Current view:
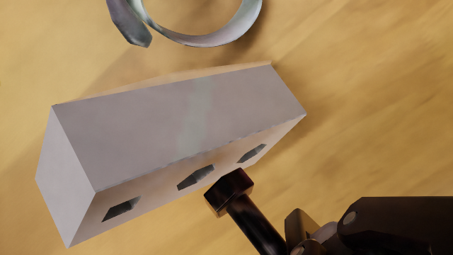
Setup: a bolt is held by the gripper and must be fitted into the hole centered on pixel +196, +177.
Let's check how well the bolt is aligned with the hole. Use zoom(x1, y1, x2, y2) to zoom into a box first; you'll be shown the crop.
zoom(140, 70, 320, 250)
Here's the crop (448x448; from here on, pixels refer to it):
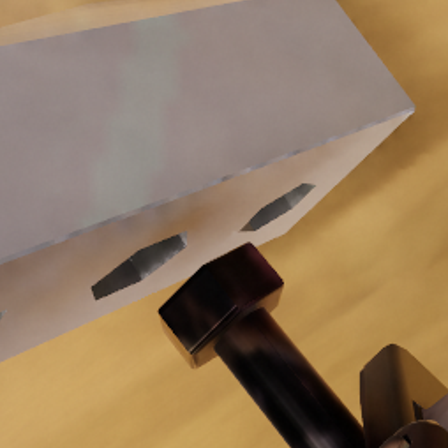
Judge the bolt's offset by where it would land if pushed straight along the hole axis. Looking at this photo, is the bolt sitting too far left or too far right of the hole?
It's sitting too far right.
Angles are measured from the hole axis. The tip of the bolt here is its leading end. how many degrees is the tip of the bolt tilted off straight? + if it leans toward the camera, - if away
-5°
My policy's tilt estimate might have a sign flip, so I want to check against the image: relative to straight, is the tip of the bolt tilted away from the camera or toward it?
The tip is tilted away from the camera.
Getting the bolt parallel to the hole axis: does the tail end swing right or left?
Left
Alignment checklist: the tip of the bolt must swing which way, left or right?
right
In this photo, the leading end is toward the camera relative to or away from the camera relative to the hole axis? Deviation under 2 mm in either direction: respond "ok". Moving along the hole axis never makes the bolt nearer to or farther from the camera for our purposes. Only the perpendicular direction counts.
Toward
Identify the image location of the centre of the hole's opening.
(140, 266)
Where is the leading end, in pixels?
(201, 281)
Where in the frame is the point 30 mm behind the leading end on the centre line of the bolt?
(314, 422)
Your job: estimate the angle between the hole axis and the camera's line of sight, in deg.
77 degrees
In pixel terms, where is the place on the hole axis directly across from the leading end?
(170, 314)
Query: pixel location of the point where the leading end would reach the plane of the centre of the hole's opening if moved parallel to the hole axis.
(170, 231)
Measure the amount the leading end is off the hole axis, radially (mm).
13.7 mm
